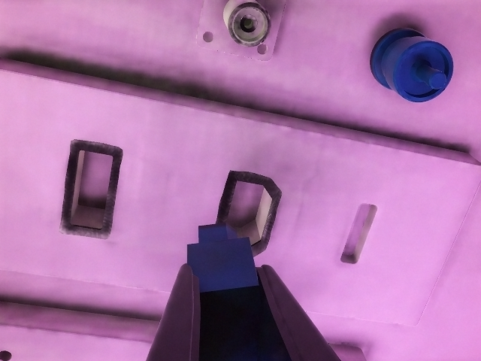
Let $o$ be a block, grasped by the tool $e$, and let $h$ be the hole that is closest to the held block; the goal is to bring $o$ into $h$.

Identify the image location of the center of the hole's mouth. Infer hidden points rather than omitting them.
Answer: [247, 217]
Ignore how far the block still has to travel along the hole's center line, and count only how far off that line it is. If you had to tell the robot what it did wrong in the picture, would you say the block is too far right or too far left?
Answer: I'd say it's too far left.
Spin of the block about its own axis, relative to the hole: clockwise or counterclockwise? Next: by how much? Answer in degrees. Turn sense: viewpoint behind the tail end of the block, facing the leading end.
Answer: 18° counterclockwise
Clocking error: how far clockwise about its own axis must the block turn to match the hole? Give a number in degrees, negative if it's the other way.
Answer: 18
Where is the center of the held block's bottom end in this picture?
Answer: [220, 257]
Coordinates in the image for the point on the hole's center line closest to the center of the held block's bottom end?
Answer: [255, 251]
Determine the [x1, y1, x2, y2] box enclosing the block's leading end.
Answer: [198, 222, 241, 290]
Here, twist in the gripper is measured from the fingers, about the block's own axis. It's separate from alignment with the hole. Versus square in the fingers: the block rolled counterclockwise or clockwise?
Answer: Counterclockwise
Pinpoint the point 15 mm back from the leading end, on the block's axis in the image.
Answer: [225, 299]
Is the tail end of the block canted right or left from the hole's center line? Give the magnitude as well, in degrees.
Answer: 0°
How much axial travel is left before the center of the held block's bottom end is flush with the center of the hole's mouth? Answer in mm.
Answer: 16 mm
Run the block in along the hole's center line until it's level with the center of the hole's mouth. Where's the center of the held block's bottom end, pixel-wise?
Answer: [216, 222]
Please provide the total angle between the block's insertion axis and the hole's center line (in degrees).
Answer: 0
